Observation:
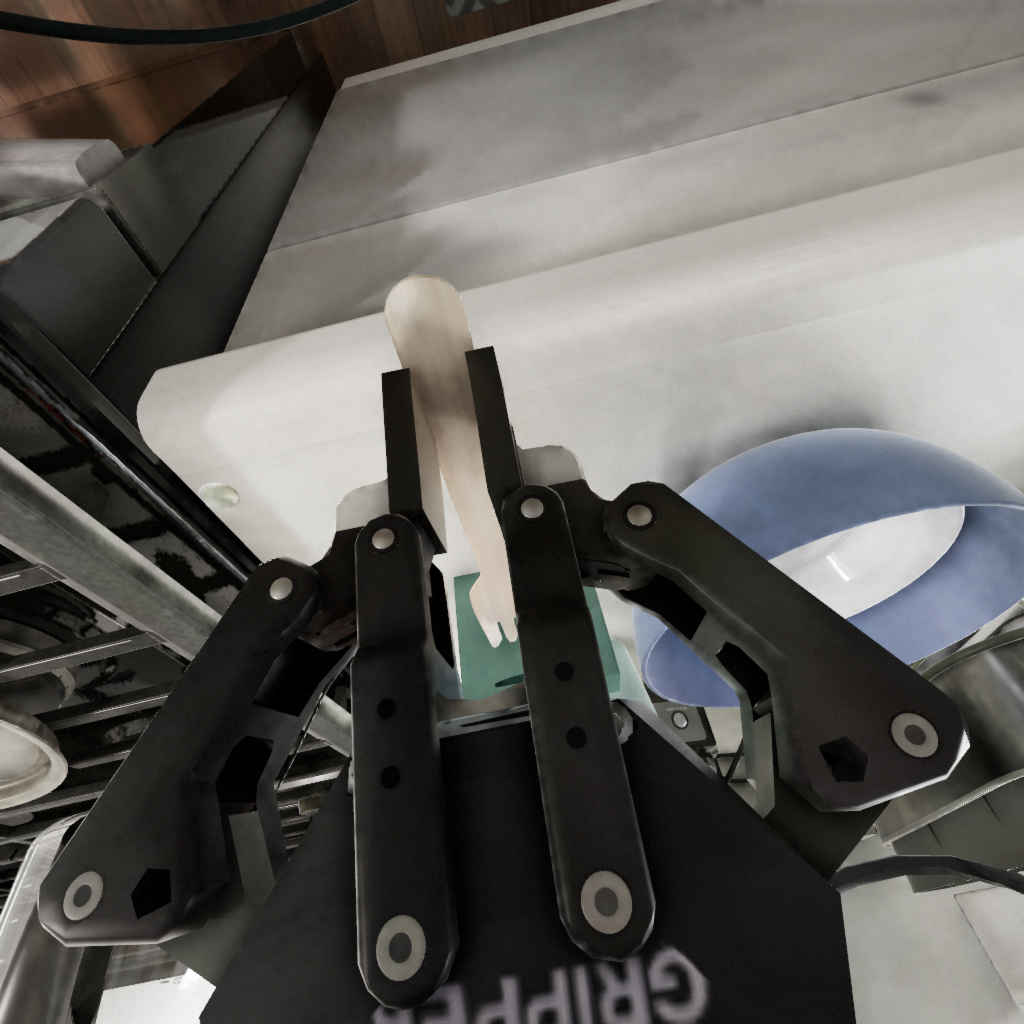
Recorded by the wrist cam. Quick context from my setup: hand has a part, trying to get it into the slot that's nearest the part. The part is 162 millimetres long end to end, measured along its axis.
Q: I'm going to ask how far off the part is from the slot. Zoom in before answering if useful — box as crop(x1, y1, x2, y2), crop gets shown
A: crop(420, 440, 690, 710)
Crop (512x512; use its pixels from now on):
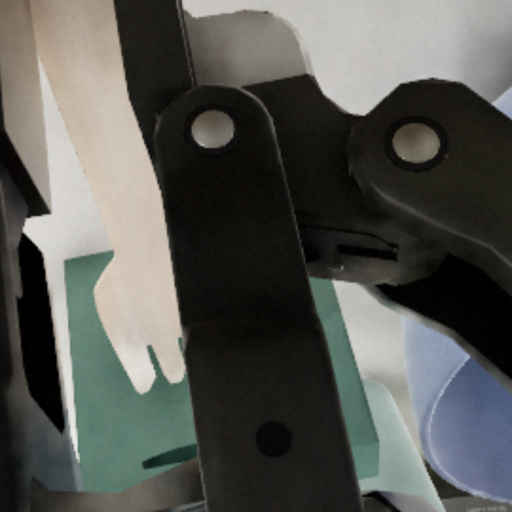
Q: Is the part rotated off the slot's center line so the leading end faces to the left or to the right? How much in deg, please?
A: 0°
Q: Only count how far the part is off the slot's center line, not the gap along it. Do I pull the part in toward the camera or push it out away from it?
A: Pull it in toward the camera, 10 mm.
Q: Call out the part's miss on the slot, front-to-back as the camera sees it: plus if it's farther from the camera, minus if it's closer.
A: +10 mm
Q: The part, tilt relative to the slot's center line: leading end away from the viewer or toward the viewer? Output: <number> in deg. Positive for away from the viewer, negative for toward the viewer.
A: 0
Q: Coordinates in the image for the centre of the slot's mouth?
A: (199, 450)
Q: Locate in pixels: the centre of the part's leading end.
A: (191, 379)
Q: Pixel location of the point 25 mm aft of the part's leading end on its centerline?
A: (175, 325)
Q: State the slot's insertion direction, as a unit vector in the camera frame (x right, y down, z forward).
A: [0.15, 0.64, 0.75]
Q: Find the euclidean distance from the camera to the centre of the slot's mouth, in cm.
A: 24.3 cm
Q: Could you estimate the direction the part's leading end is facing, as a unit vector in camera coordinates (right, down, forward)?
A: [0.15, 0.64, 0.75]
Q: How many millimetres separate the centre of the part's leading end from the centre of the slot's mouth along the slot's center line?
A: 16 mm
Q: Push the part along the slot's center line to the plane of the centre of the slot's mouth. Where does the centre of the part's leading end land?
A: (200, 409)
